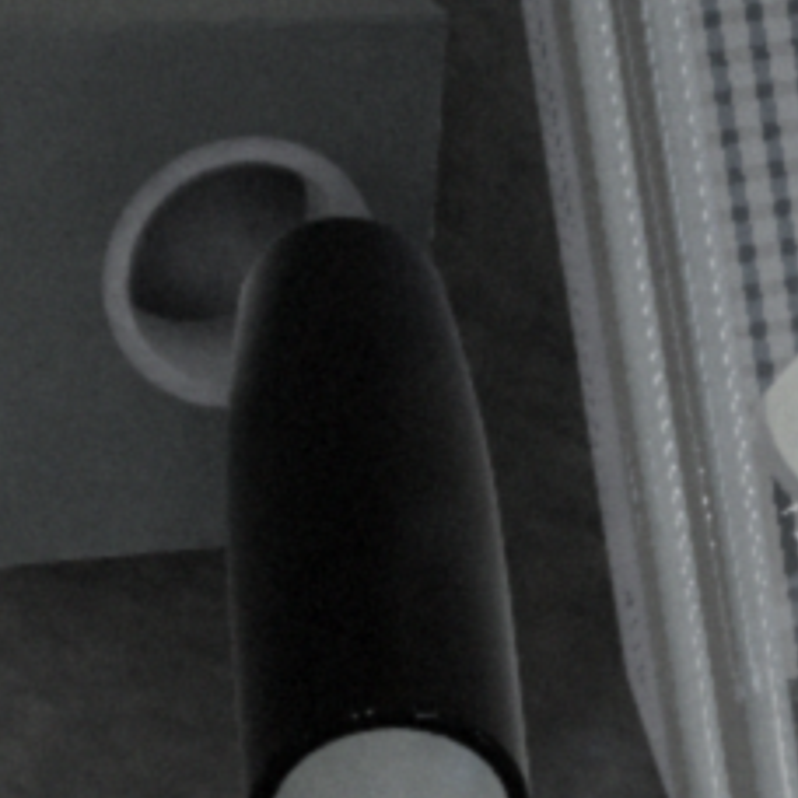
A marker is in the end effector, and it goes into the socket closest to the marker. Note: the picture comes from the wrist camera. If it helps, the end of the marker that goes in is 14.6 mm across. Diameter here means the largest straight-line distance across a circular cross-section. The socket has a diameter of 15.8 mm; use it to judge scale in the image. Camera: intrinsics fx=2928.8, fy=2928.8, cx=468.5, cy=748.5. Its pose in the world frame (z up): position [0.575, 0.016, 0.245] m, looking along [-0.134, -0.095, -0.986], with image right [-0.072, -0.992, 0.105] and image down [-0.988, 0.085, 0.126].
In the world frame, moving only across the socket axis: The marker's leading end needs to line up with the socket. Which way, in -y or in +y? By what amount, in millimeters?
+y, 3.1 mm
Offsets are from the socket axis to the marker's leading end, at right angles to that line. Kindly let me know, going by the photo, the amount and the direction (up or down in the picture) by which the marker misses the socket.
Up, 2.8 mm
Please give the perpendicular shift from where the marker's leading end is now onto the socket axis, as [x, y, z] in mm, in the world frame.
[-2.7, 3.1, -0.5]
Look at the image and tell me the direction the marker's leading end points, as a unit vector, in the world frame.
[0.51, -0.05, -0.86]
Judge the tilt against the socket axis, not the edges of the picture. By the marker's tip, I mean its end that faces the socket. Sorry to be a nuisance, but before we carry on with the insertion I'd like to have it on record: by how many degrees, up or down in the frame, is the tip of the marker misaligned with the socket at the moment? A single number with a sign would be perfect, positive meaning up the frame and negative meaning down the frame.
+7°
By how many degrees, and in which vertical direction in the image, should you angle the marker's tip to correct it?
7° down
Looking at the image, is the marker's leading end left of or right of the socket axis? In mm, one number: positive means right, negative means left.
3.1
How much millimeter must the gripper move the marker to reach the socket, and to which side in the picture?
3.1 mm to the left
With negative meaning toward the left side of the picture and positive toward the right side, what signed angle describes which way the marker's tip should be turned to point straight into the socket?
-14°
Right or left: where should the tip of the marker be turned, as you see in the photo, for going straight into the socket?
left
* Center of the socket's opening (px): (242, 275)
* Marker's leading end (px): (341, 299)
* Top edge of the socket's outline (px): (238, 161)
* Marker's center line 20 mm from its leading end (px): (357, 471)
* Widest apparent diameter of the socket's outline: 236 px
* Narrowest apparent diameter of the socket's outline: 214 px
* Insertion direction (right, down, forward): [-0.33, -0.49, 0.81]
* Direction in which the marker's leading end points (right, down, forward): [-0.08, -0.62, 0.78]
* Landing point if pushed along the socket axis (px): (285, 230)
